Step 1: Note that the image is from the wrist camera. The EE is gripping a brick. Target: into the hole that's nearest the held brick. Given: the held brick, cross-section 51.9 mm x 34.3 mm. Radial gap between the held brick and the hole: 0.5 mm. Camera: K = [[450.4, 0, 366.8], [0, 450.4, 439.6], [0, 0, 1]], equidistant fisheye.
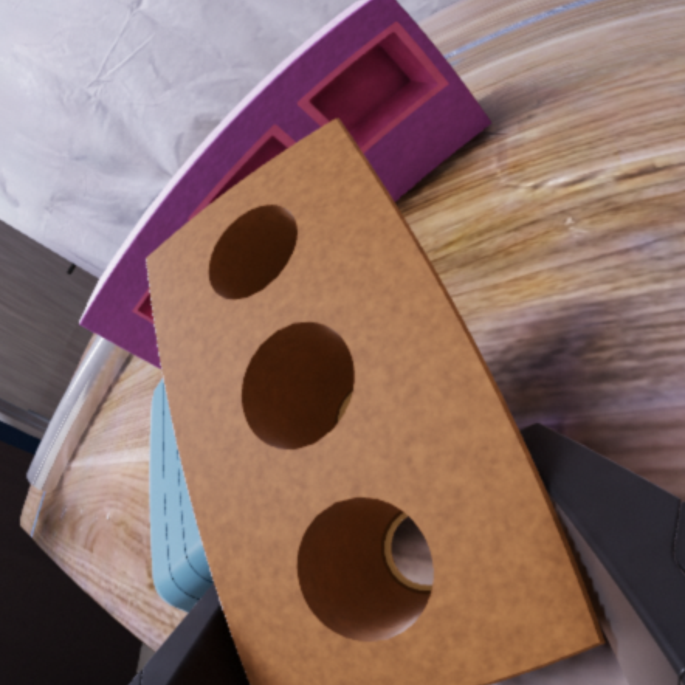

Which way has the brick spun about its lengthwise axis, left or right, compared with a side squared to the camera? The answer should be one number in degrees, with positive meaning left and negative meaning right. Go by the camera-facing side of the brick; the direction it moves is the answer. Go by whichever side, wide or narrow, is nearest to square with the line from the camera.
19.3

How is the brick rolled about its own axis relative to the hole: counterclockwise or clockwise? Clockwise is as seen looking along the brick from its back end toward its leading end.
Clockwise

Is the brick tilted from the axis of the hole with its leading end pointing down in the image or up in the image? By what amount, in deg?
Up, 23.4 deg

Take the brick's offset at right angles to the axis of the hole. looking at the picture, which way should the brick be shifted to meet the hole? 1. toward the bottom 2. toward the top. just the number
1

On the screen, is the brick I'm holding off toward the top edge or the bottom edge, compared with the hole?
top

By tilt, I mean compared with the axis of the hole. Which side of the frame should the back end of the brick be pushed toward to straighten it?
Left

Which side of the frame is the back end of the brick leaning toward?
Right
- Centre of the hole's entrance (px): [260, 196]
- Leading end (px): [275, 226]
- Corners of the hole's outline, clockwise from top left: [272, 134], [324, 181], [251, 255], [197, 216]
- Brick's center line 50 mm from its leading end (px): [345, 412]
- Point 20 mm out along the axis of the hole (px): [263, 208]
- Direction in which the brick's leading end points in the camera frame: [-0.35, -0.89, 0.28]
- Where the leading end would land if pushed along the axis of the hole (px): [251, 148]
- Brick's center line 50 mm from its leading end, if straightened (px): [310, 340]
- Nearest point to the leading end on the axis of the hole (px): [292, 314]
